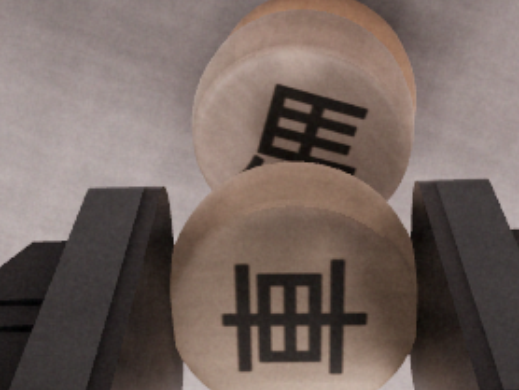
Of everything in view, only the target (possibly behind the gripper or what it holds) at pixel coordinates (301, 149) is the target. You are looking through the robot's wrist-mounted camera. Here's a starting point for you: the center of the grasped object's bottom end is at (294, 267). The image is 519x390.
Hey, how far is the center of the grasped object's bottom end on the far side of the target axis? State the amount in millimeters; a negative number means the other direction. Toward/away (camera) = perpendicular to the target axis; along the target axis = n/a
+5.6

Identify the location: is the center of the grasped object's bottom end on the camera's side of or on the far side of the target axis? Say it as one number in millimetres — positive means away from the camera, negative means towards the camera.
+5.6

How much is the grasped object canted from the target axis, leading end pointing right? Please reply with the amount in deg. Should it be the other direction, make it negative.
-3

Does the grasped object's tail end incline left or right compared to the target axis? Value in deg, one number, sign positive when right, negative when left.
+3

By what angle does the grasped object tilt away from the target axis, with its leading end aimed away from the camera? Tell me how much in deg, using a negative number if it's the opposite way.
+9
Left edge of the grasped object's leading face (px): (175, 258)
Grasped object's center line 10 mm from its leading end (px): (295, 316)
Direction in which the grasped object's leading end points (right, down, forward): [-0.07, -0.51, 0.86]
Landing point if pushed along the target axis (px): (301, 192)
